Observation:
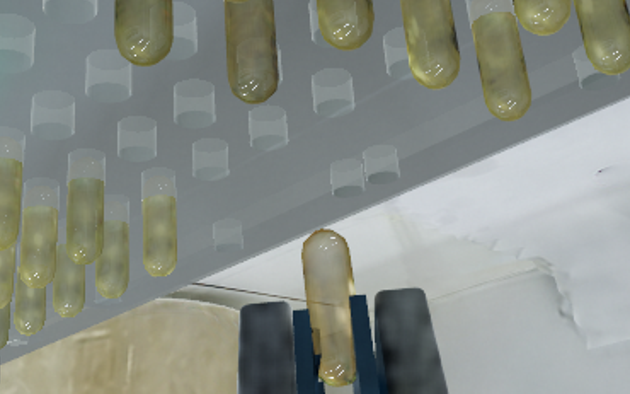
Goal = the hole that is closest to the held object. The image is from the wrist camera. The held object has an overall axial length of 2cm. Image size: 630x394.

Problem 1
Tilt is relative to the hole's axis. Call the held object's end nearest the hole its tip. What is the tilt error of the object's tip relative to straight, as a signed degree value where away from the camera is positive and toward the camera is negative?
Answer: +5°
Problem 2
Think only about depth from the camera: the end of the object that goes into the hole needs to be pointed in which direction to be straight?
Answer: Toward the camera
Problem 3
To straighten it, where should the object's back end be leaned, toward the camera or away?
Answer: It should be leaned away from the camera.
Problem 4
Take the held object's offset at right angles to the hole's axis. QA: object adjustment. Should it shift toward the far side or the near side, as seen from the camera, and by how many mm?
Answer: Near side, 2.9 mm
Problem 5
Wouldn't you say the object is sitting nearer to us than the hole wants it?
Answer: No
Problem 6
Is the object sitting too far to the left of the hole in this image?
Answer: Yes
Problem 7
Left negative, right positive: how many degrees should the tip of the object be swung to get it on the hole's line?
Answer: 2°
